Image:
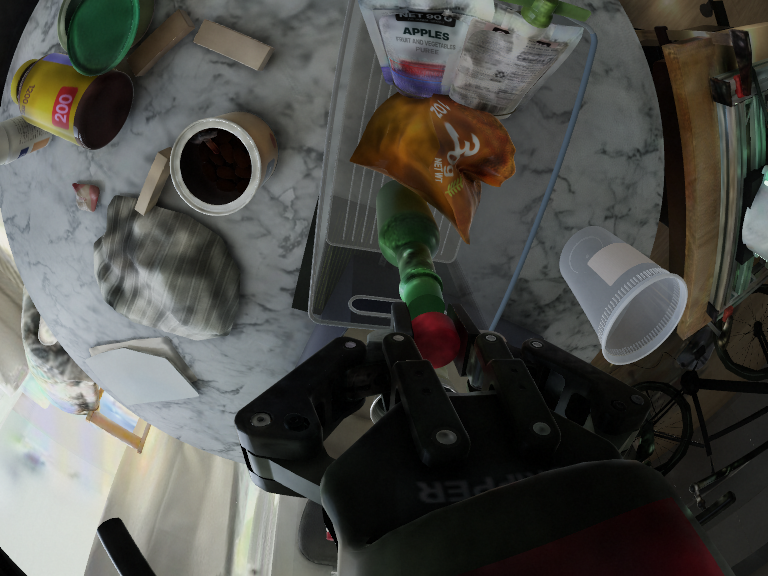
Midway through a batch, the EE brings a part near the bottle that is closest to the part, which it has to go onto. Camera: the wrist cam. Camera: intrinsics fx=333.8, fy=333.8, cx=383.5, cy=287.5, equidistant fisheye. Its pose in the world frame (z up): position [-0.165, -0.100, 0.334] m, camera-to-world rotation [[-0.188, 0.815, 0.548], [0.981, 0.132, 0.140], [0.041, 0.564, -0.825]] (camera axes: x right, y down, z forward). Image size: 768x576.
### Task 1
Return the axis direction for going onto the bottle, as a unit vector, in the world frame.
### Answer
[0.00, 0.00, -1.00]

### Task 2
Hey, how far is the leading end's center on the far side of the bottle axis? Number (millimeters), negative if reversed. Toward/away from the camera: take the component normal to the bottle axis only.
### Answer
-4.7

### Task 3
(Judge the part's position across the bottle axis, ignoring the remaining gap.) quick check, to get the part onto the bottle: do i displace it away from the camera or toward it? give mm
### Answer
away from the camera, 4.7 mm

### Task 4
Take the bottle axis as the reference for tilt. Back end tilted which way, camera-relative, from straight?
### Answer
Toward the camera.

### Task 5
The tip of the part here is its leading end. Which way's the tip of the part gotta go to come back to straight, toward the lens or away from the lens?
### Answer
Toward

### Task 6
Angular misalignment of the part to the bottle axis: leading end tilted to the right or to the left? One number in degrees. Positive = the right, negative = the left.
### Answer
-3

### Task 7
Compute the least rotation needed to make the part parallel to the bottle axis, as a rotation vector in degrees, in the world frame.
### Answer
[0, 7, 0]
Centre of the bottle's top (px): (426, 310)
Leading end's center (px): (430, 332)
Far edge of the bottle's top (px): (429, 324)
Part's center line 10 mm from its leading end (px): (434, 345)
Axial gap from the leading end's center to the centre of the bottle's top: 23.0 mm
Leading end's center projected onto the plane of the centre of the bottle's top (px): (423, 303)
